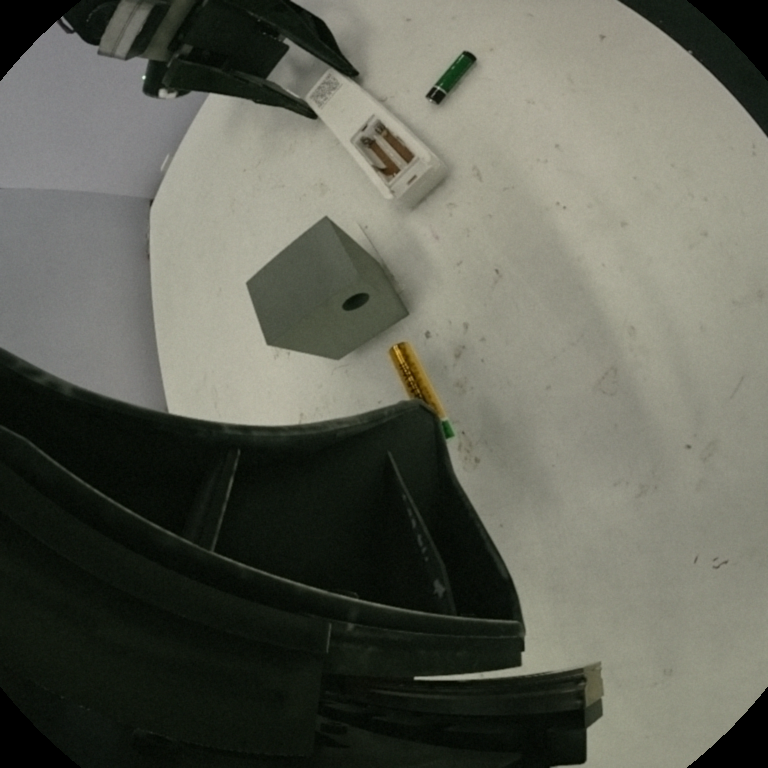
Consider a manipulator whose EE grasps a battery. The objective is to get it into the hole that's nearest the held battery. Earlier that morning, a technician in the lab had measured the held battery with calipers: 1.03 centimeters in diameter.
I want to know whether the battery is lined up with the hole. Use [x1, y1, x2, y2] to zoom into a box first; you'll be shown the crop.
[280, 250, 470, 440]
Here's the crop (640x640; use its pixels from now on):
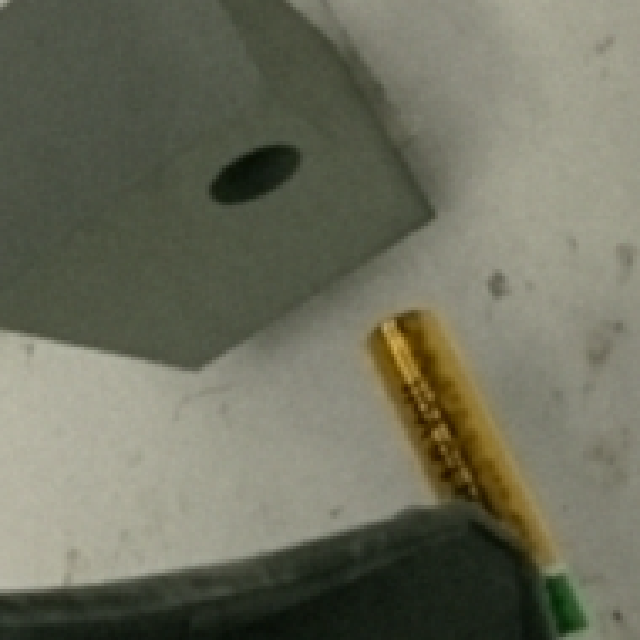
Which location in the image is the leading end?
(400,332)
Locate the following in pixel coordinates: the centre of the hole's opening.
(255,175)
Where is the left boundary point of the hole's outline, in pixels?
(211,198)
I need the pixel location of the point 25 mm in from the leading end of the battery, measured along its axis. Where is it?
(486,509)
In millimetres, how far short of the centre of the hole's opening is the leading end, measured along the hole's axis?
27.6 mm
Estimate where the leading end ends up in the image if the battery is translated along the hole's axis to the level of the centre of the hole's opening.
(305,153)
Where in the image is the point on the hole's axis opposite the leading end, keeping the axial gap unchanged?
(347,355)
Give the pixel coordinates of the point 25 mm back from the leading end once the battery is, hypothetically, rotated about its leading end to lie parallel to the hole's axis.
(494,513)
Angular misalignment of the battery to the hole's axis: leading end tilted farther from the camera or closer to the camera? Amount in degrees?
Farther, 9°
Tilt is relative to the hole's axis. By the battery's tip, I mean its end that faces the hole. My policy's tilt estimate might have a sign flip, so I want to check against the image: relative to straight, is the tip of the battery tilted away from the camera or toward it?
The tip is tilted away from the camera.
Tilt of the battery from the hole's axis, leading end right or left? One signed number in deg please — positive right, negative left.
2
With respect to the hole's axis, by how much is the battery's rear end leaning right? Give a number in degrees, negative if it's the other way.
-2
